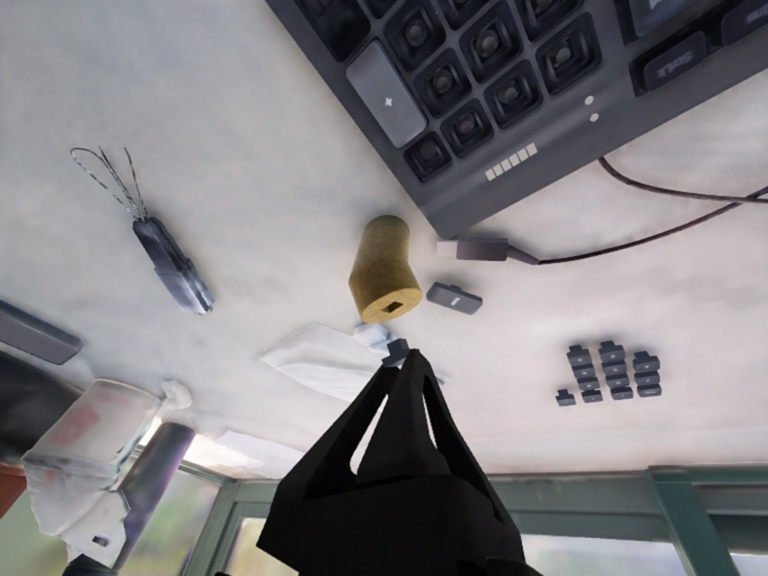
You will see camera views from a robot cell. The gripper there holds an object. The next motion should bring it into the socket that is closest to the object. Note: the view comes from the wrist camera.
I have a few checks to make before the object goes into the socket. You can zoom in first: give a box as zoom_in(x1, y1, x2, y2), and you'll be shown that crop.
zoom_in(340, 280, 440, 380)
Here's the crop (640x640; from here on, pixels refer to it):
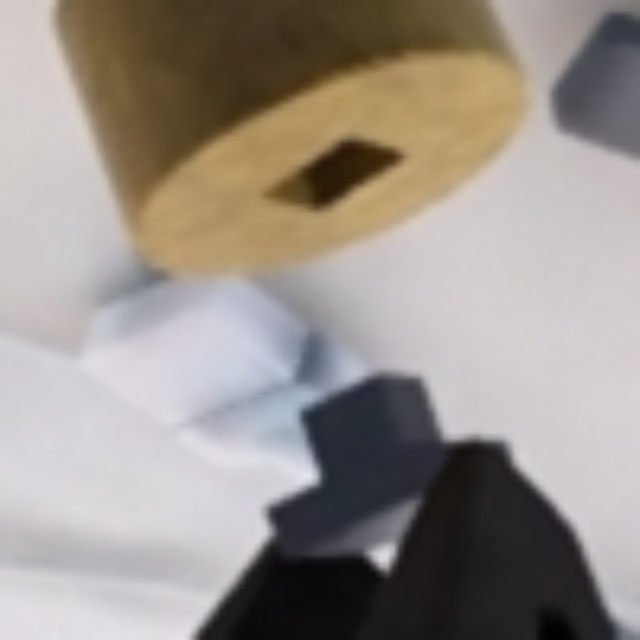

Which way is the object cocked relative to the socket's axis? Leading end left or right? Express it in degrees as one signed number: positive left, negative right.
-3

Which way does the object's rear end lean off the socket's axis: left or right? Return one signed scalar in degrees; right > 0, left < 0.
-3

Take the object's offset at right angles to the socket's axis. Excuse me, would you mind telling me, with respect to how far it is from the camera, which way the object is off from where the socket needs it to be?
Too far from the camera

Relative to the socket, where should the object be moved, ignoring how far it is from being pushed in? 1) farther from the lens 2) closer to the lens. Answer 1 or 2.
2

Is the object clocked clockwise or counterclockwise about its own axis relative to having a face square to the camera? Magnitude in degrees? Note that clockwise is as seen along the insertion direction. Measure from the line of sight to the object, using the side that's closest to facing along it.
Can't tell exactly from this view: somewhere between 5 degrees counterclockwise and 35 degrees counterclockwise. I'd look again from closer, or from another side.

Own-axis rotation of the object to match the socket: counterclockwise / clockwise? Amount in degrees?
Unclear from this view: probably between 17 degrees clockwise and 13 degrees counterclockwise. I'd look again from closer, or from another side.

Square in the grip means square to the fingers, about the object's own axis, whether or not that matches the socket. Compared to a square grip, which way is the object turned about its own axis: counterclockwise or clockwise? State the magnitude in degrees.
Hard to tell from this view: somewhere between 15 degrees clockwise and 15 degrees counterclockwise. A closer look or another angle would help.
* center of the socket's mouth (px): (335, 175)
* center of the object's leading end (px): (360, 393)
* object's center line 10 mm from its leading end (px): (399, 506)
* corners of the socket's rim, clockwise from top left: (257, 196), (350, 136), (411, 154), (321, 211)
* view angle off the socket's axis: 68 degrees
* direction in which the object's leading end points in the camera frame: [-0.31, -0.87, 0.38]
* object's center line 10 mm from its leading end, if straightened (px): (404, 503)
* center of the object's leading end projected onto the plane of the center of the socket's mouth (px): (305, 257)
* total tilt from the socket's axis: 5 degrees
